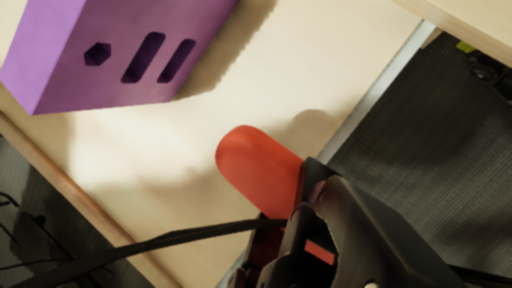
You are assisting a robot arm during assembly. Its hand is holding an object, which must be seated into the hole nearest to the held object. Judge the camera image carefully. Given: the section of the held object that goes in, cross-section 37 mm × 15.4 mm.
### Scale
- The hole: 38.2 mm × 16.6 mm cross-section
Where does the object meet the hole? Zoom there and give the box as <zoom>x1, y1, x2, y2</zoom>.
<zoom>40, 0, 300, 260</zoom>
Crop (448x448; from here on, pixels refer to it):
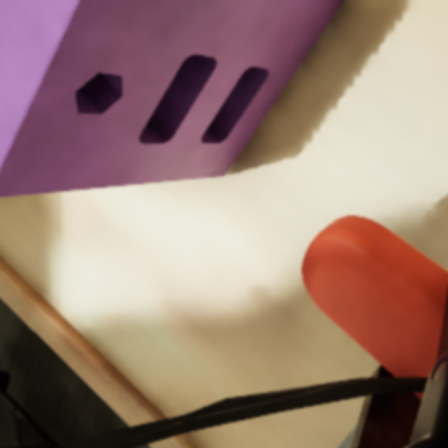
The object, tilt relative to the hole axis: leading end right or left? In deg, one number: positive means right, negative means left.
-7
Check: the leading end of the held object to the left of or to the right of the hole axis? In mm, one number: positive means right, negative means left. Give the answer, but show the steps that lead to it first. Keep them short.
Leading end at (315, 241), hole at (177, 101)
Gap along the axis ≈ 69.5 mm
Pushed straight in, it lands at (178, 100)
Its miss has a component of 1.2 px right
Scale that way ≈ 2.91 px/mm
Offset = 1.2 / 2.91 = 0.4 mm
Answer: +0.4
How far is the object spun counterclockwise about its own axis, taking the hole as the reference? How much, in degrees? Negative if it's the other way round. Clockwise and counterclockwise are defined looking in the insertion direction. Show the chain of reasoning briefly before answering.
Across its leading end, its midline runs from (303, 251) to (326, 232)
Matched to the hole, that would run from (306, 245) to (324, 238)
So it's rolled about 21° counterclockwise
Answer: +21
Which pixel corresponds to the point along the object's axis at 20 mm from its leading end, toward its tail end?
(363, 279)
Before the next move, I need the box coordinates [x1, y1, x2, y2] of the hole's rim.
[139, 54, 216, 143]
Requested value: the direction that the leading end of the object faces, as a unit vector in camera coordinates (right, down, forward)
[-0.78, -0.61, 0.15]
